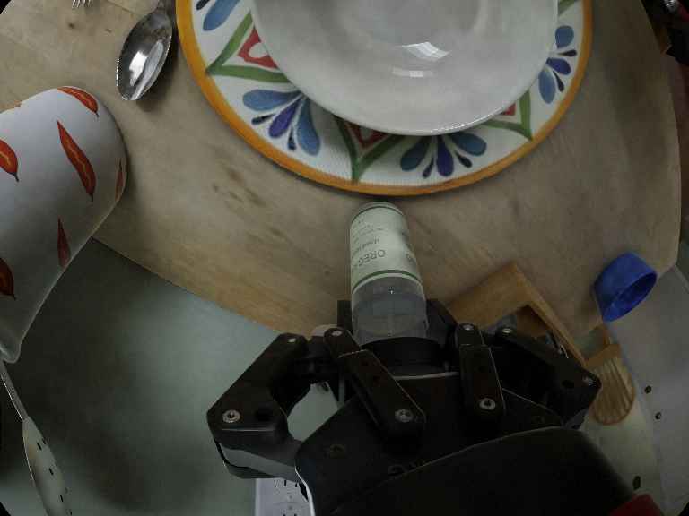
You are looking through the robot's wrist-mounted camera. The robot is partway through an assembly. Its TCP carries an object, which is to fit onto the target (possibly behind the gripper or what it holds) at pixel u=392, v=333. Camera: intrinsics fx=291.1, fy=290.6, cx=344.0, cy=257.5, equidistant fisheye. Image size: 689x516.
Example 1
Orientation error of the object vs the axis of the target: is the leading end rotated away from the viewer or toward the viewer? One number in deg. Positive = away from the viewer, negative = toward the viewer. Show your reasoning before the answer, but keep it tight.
Leading end at (395, 357)
10 mm back along its center line: (396, 374)
If it were straight, that would be at (397, 374)
The difference has a component of 0.7 px away from the viewer
At about 0.75 px/mm, that's 0.7 / 0.75 = 0.9 mm
Its tail end leans asin(0.9 / 10) = 5° that way, so its leading end points toward the viewer
Answer: -5
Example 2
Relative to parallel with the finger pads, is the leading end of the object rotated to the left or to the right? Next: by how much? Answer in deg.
0°
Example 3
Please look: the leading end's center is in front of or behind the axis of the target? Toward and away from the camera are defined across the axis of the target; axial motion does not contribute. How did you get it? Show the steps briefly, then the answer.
Leading end at (395, 357), target at (392, 333)
Gap along the axis ≈ 18.4 mm
Pushed straight on, it lands at (391, 328)
Its miss has a component of 5.5 px toward the viewer
Scale that way ≈ 0.91 px/mm
Offset = 5.5 / 0.91 = 6.0 mm
Answer: In front
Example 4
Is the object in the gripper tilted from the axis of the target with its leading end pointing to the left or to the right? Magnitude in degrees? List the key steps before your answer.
Leading end at (395, 357)
10 mm back along its center line: (396, 374)
If it were straight, that would be at (397, 374)
The difference has a component of 0.3 px to the left
At about 1.95 px/mm, that's 0.3 / 1.95 = 0.2 mm
Its tail end leans asin(0.2 / 10) = 1° that way, so its leading end points to the right
Answer: Right, 1°
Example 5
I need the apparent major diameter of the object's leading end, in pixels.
95 px
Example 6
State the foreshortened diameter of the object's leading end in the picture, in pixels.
34 px
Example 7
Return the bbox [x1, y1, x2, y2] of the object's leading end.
[347, 336, 442, 372]
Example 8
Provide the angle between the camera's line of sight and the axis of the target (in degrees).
59°
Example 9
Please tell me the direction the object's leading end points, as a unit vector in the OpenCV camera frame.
[-0.02, -0.75, 0.66]
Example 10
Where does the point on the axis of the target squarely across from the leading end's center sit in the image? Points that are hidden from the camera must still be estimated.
(395, 361)
